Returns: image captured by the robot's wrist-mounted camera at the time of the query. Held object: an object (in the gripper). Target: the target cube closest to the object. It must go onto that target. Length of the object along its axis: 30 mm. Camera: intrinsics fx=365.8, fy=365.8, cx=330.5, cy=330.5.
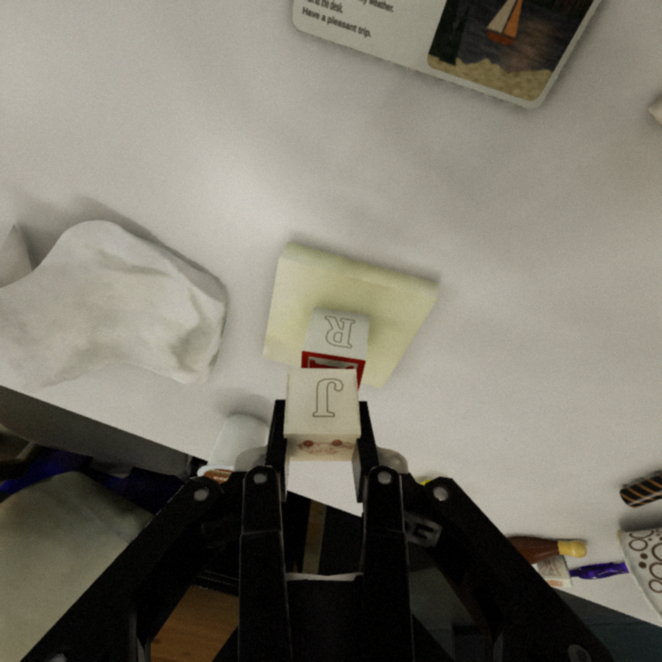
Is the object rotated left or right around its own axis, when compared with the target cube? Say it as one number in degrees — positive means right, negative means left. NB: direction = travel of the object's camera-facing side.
-2
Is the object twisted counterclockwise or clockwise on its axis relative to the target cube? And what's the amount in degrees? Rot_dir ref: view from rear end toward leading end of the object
counterclockwise, 2°
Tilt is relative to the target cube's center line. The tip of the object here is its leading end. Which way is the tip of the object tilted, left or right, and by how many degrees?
Left, 9 degrees
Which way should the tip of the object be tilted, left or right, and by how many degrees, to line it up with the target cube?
Right, 9 degrees
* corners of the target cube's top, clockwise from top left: (301, 350), (366, 360), (357, 397), (299, 388)
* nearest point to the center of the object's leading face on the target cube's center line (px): (329, 385)
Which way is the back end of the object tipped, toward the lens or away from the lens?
Away from the lens
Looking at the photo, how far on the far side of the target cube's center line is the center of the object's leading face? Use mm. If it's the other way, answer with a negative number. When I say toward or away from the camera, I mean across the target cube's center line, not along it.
0.5
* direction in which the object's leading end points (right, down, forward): [-0.02, -0.76, 0.64]
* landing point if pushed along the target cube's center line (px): (323, 374)
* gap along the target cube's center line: 6.2 mm
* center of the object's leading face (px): (321, 385)
